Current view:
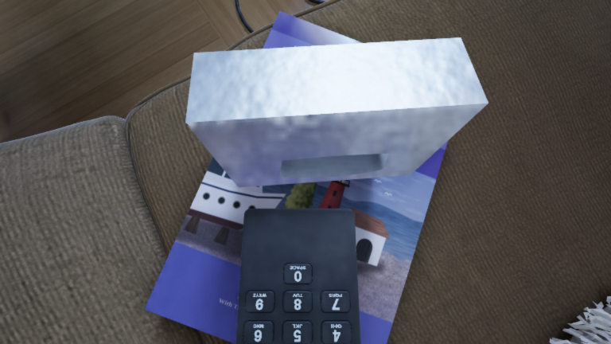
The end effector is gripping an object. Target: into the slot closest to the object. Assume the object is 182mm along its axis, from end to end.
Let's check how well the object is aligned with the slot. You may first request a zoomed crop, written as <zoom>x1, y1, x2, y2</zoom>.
<zoom>120, 4, 460, 344</zoom>
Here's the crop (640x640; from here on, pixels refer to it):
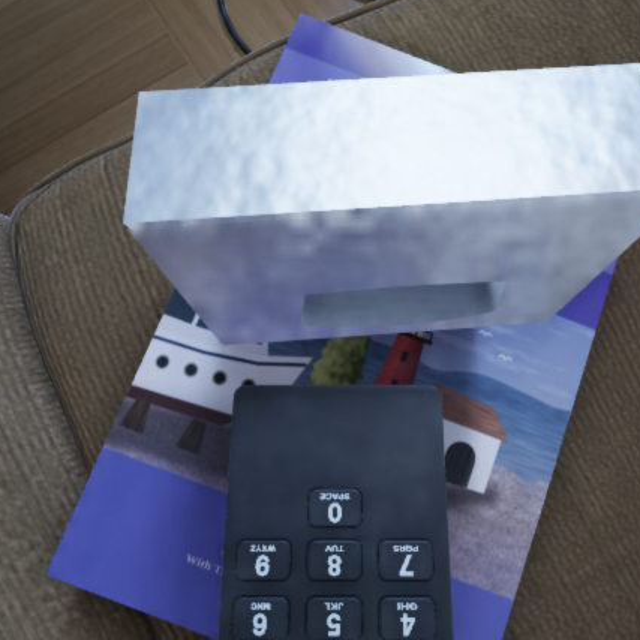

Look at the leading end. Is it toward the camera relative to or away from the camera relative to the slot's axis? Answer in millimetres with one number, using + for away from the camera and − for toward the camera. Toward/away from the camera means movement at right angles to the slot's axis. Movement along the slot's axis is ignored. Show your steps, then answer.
Leading end at [338, 387], slot at [401, 307]
Gap along the axis ≈ 17.5 mm
Pushed straight in, it lands at [334, 316]
Its miss has a component of 2.5 px away from the camera
Scale that way ≈ 1.55 px/mm
Offset = 2.5 / 1.55 = 1.6 mm
=> 1.6

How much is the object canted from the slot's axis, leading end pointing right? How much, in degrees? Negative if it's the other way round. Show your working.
Leading end at [338, 387]
30 mm back along its center line: [337, 528]
If it were straight, that would be at [348, 530]
The difference has a component of 11.7 px left
At about 4.76 px/mm, that's 11.7 / 4.76 = 2.5 mm
Its back end leans asin(2.5 / 30) = 5° that way, so its leading end points right
=> 5

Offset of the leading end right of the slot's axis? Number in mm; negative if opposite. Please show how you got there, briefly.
Leading end at [338, 387], slot at [401, 307]
Gap along the axis ≈ 17.5 mm
Pushed straight in, it lands at [334, 316]
Its miss has a component of 67.8 px left
Scale that way ≈ 4.14 px/mm
Offset = 67.8 / 4.14 = 16.4 mm
=> -16.4

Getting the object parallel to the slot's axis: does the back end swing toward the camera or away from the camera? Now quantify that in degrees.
toward, 6 deg

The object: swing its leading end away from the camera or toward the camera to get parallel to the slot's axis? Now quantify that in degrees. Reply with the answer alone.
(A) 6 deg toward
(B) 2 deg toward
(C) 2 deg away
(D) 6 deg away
D
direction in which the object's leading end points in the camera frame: [0.00, -0.96, 0.27]
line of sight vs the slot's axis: 68 deg
